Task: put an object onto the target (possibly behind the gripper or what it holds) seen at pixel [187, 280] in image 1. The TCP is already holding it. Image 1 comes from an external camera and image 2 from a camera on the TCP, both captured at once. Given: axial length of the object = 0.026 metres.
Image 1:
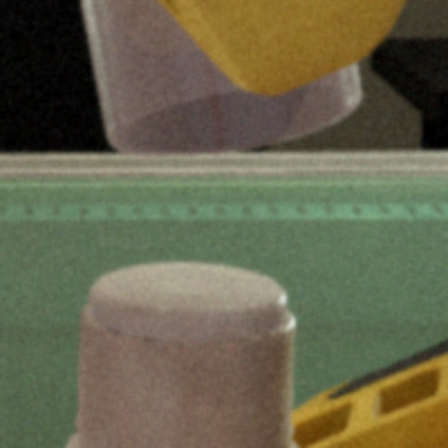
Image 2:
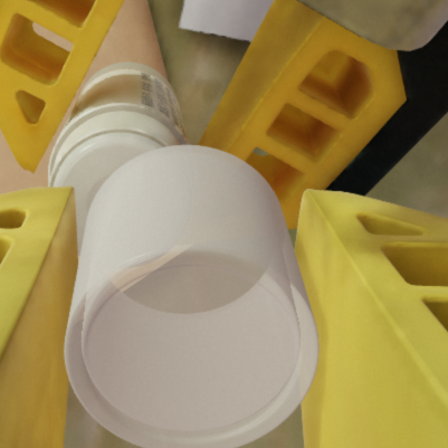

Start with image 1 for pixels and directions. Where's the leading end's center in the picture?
[233, 119]
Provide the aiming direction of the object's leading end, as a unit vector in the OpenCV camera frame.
[0.19, 0.94, 0.28]
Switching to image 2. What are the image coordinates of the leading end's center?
[185, 235]
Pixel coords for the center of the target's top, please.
[118, 206]
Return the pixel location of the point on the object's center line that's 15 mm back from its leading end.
[188, 299]
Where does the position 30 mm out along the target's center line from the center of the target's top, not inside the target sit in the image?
[107, 273]
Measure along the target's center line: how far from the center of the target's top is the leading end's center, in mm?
19 mm
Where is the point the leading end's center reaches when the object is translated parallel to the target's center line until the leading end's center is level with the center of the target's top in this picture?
[181, 198]
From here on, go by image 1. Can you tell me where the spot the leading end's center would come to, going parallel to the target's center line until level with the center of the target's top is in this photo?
[229, 301]
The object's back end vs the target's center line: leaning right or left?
left
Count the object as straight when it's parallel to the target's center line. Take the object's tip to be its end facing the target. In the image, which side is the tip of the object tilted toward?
Right
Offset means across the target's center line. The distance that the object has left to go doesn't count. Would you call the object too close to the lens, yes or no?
Yes
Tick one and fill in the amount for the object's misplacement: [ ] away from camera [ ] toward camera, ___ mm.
Toward camera, 8 mm
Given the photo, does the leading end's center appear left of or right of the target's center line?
right
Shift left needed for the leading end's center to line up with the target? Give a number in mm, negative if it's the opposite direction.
4
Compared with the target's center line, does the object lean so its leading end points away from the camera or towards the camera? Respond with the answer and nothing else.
away
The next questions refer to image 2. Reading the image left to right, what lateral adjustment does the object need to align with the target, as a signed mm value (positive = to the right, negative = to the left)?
-9 mm
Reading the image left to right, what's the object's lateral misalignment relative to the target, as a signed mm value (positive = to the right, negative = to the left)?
+9 mm
